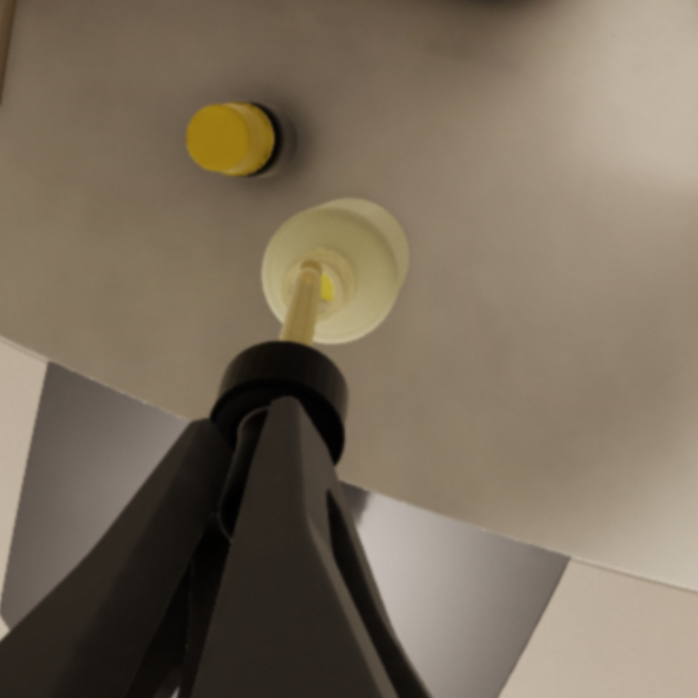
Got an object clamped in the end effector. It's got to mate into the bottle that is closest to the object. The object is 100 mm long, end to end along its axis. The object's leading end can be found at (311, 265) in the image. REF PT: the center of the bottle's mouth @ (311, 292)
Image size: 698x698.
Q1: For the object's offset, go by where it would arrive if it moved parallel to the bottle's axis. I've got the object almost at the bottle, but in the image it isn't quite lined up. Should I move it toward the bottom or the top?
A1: bottom

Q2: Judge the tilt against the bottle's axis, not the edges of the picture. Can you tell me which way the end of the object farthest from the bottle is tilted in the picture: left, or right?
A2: Right

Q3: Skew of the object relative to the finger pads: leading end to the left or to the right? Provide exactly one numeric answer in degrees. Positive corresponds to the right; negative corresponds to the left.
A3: 0

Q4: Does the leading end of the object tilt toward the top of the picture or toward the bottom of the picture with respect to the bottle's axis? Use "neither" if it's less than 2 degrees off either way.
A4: up

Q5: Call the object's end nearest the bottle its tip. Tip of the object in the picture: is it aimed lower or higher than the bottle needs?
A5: higher

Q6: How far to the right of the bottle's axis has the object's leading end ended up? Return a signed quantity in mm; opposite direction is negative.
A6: 0.5

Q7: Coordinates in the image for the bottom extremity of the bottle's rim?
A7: (311, 313)

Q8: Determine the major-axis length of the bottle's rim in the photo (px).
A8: 44 px

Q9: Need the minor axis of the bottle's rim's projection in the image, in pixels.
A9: 43 px

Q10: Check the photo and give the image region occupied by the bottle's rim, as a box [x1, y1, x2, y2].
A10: [290, 270, 333, 313]

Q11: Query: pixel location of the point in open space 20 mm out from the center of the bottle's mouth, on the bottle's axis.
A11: (295, 306)

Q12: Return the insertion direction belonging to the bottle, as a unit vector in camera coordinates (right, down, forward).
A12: [0.23, -0.02, 0.97]

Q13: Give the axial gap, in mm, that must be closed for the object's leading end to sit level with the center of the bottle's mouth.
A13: Can't tell exactly from nearly end-on: about 0 to 11 mm. A look from the side would help.

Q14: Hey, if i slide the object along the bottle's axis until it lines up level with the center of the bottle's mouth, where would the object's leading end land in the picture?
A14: (313, 264)

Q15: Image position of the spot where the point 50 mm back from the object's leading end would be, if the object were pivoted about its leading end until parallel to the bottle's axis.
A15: (261, 301)

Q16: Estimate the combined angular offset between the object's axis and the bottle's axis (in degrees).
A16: 16 degrees
